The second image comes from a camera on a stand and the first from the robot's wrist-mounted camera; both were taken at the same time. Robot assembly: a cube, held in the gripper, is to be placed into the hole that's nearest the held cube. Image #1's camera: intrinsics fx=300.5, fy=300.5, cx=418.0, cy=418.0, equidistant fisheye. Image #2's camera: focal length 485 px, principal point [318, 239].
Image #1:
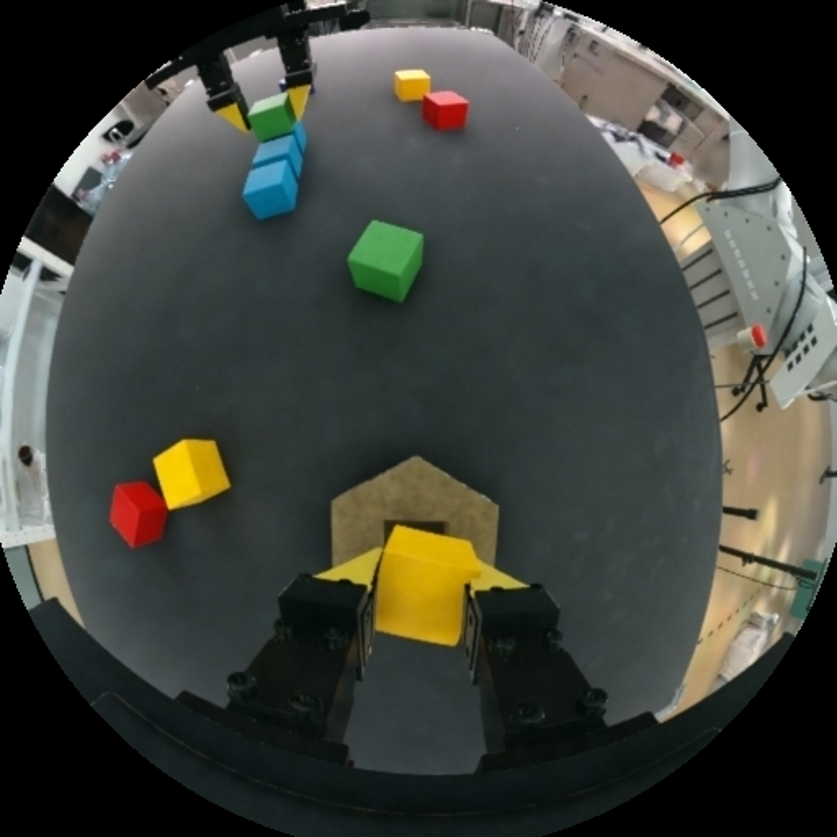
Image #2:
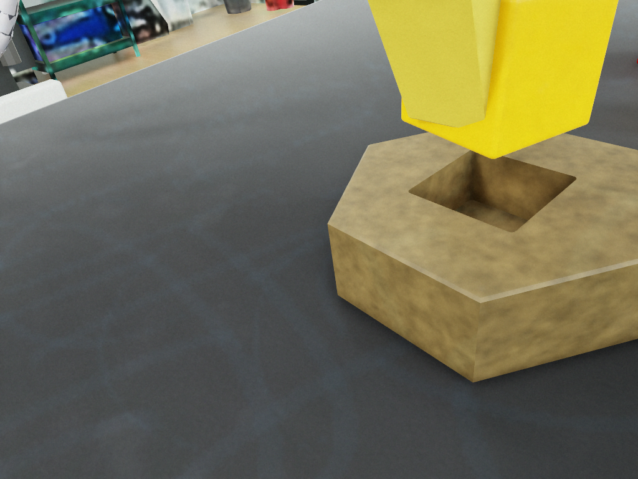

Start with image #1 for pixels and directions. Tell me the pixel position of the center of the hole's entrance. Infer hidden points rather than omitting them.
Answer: [414, 552]
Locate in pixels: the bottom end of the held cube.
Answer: [424, 567]
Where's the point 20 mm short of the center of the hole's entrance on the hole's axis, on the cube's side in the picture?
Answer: [414, 569]
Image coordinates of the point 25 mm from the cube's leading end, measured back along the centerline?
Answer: [422, 596]
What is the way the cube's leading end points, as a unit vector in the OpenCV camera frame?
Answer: [0.04, 0.10, 0.99]
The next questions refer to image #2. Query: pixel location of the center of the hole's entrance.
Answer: [490, 184]
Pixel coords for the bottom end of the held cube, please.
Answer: [490, 123]
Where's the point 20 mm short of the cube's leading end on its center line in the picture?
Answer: [501, 32]
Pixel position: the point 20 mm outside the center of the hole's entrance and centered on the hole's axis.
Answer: [497, 111]
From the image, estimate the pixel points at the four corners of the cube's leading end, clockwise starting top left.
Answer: [399, 121], [488, 94], [590, 125], [492, 162]
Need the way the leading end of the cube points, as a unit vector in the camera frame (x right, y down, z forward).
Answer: [0.08, 0.83, 0.56]
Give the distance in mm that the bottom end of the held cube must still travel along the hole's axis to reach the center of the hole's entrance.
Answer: 18.7 mm
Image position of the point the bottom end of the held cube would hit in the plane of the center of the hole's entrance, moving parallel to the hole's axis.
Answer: [484, 191]
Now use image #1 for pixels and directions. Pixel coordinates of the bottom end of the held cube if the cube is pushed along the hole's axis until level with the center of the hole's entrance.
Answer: [422, 551]
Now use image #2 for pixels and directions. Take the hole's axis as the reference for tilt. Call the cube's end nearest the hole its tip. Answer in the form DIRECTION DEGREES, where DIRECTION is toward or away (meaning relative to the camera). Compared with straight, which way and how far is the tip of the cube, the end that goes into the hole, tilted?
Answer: toward 3.0
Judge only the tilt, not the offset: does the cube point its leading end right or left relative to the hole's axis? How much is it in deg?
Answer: Left, 2.2 deg
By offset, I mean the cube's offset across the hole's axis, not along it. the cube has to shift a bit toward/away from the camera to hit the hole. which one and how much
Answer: away, 3.6 mm
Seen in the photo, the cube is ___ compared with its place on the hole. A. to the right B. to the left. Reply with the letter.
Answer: B
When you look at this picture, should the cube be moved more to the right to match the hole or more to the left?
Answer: right
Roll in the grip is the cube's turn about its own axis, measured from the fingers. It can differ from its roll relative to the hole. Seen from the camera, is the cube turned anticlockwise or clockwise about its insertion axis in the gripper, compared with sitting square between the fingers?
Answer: Clockwise
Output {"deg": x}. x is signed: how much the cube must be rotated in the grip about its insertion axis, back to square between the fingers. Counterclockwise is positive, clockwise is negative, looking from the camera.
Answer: {"deg": 11.4}
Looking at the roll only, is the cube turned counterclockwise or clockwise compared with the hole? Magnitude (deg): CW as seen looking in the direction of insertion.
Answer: Clockwise, 11.5 deg
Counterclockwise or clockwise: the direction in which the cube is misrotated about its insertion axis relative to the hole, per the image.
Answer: clockwise
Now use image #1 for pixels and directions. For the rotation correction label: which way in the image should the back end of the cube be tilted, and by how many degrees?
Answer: Right, 3.7°
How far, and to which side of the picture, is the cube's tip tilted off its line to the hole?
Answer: 3.7° to the right
